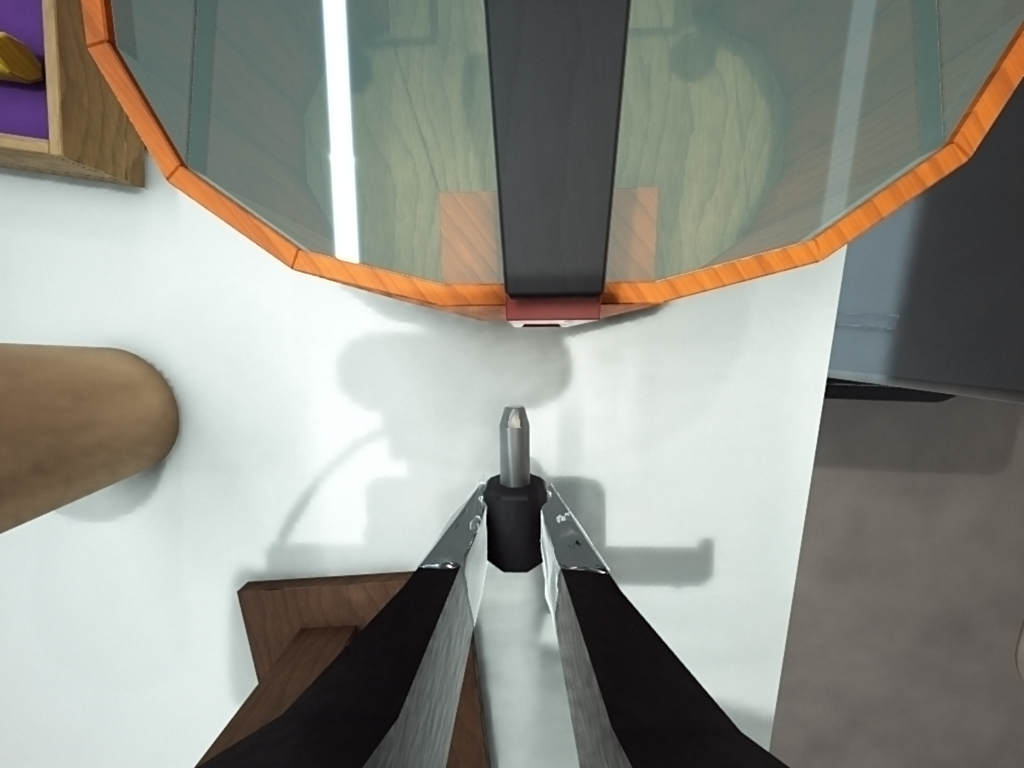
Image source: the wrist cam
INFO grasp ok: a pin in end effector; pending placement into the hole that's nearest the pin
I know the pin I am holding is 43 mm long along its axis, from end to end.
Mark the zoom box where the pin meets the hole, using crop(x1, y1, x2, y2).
crop(360, 240, 610, 490)
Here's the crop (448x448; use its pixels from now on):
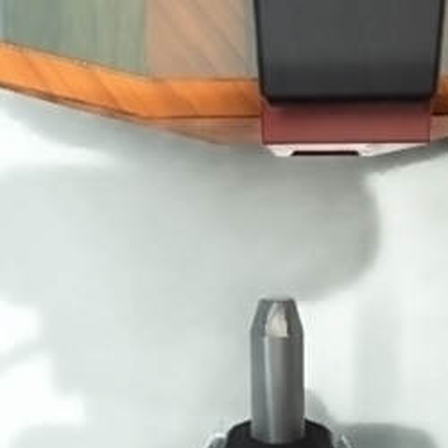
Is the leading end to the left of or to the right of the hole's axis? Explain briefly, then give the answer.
Leading end at (276, 297), hole at (328, 152)
Gap along the axis ≈ 21.1 mm
Pushed straight in, it lands at (274, 153)
Its miss has a component of 54.2 px to the left
Scale that way ≈ 7.05 px/mm
Offset = 54.2 / 7.05 = 7.7 mm
Final answer: Left
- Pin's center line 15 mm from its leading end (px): (278, 394)
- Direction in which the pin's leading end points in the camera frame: [-0.01, -0.99, -0.12]
